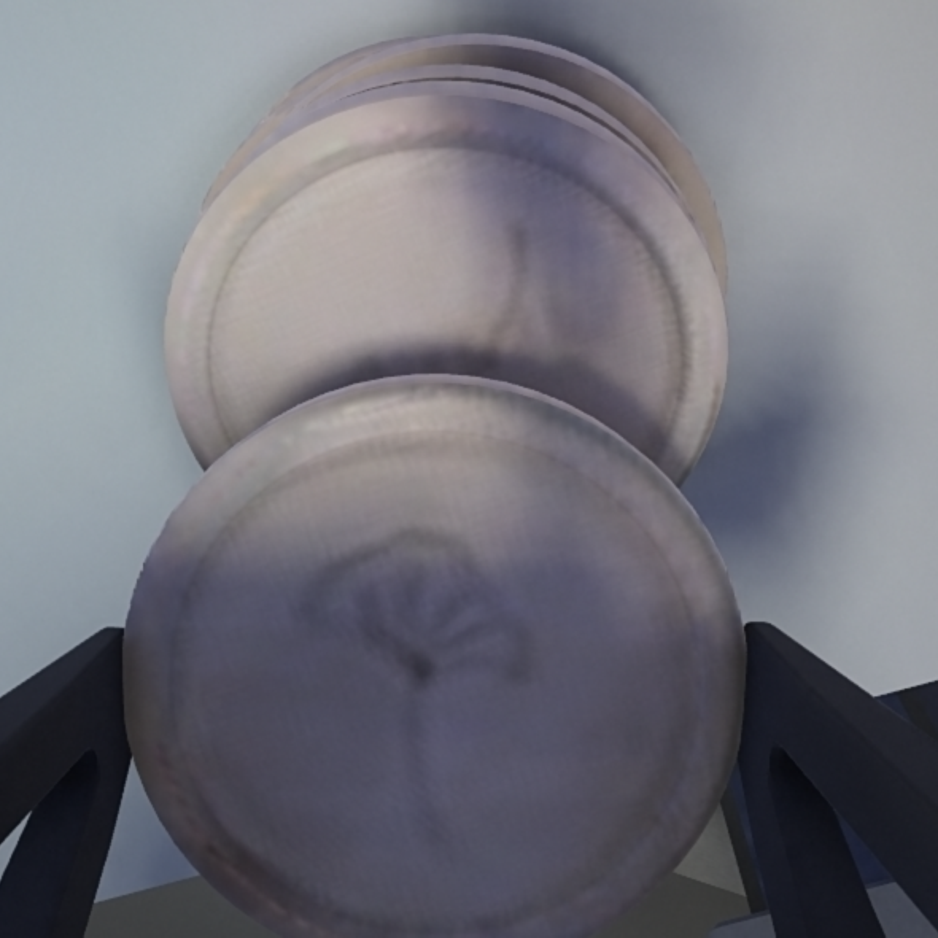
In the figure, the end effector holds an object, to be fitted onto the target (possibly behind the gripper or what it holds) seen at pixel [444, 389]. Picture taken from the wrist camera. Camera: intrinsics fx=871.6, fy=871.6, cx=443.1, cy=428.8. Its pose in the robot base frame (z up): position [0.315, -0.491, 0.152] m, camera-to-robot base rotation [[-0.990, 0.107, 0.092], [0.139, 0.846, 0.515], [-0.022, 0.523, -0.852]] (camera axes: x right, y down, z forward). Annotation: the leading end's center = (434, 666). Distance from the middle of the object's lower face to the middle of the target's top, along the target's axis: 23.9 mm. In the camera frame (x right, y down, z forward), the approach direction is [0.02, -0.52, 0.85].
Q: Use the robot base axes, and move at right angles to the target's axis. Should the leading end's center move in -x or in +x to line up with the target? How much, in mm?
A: -x, 5 mm
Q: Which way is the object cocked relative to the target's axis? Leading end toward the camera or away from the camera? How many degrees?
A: Away, 23 deg
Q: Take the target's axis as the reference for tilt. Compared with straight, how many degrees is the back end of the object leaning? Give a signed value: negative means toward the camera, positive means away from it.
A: -23°
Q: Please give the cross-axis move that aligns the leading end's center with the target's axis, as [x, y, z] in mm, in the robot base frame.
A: [-4.8, -29.0, 0.0]
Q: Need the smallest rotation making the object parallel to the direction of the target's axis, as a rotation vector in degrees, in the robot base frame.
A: [-23, 4, 0]
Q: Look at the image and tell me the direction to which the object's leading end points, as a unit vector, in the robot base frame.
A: [0.07, 0.39, -0.92]
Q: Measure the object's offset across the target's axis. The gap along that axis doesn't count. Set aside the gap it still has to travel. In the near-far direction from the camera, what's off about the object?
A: It's too far from the camera.
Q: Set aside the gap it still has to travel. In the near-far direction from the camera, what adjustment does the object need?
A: Move it nearer the camera.
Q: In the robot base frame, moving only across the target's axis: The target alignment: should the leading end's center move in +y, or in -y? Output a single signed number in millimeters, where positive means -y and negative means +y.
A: 29
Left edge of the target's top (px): (161, 377)
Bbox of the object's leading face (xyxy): [143, 374, 728, 930]
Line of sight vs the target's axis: 29 deg
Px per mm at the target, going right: 7.1
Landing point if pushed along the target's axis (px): (439, 552)
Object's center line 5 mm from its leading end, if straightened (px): (433, 695)
